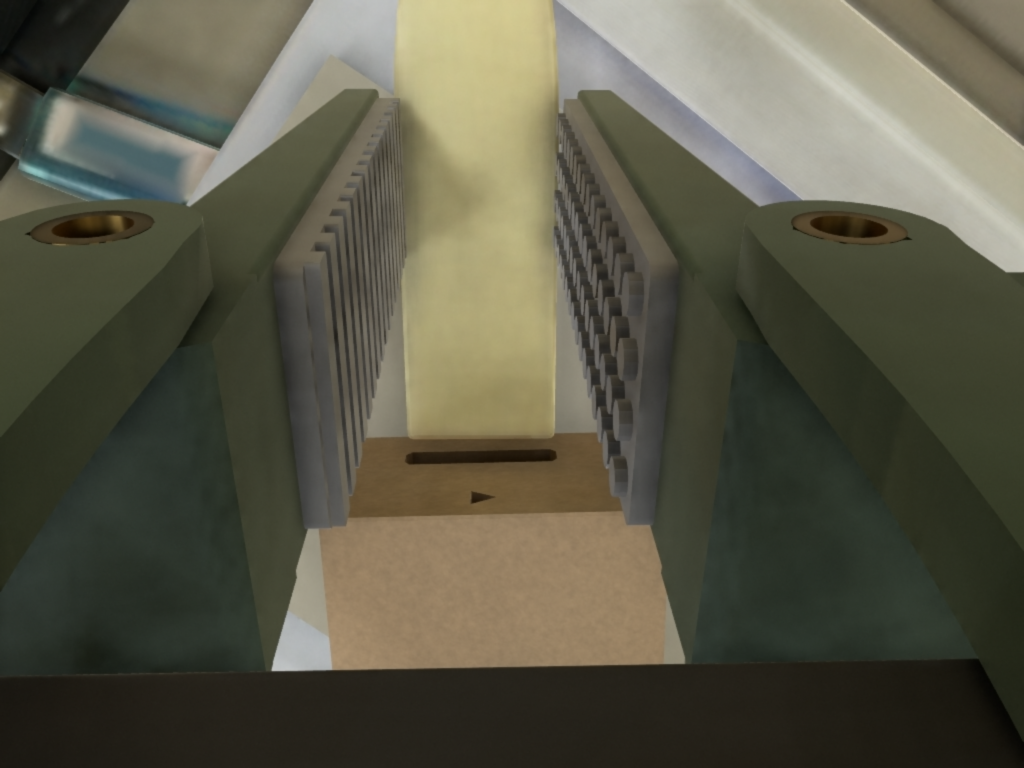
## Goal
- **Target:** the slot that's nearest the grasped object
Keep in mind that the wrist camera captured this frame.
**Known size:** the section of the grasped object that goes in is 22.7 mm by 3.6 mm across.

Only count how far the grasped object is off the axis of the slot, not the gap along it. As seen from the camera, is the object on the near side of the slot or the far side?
near

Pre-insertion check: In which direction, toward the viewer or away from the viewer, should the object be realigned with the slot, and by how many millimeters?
Away from the viewer, 3.2 mm

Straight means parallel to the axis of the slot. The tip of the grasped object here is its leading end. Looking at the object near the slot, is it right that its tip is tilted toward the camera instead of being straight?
Yes

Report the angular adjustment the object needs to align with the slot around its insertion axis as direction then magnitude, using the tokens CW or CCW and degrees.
CW 2

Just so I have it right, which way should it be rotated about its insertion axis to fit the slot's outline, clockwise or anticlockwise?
Clockwise
